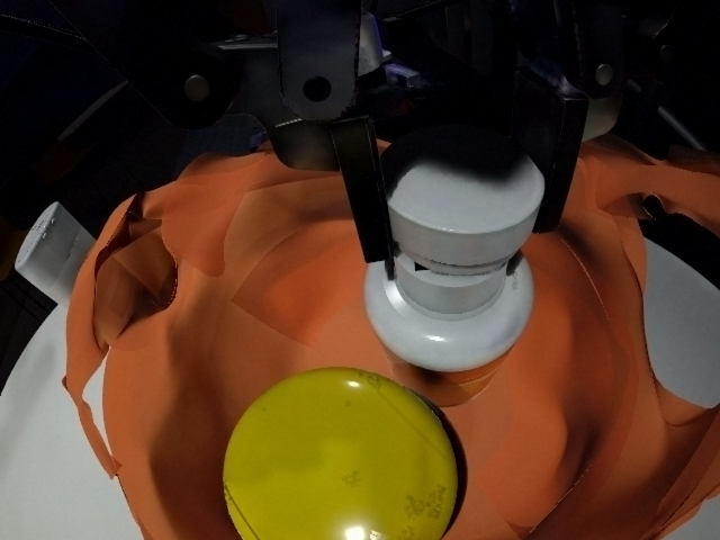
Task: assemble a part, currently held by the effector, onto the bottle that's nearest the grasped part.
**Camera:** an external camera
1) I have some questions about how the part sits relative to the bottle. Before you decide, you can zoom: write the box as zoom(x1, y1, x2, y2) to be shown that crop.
zoom(300, 100, 550, 350)
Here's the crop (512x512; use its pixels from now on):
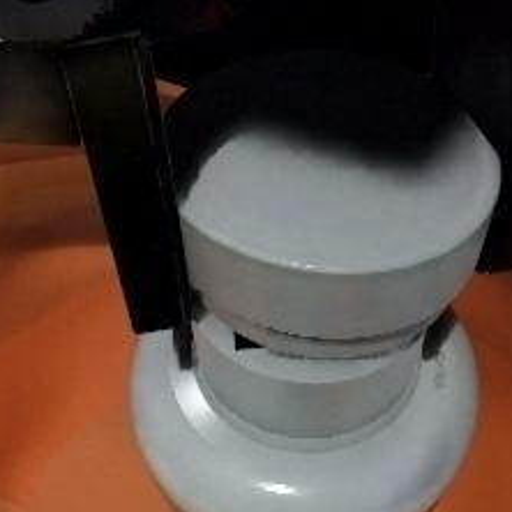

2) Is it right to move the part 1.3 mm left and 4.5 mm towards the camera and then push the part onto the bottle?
Yes. It's already straight, so go ahead.
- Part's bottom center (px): (321, 238)
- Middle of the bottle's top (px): (310, 273)
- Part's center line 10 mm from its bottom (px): (325, 180)
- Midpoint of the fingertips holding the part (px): (318, 249)
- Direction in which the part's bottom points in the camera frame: [0.18, 0.56, 0.81]
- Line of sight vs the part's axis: 44 degrees
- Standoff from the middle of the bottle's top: 1.7 mm
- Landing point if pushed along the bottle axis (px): (321, 247)
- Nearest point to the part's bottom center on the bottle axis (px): (310, 264)
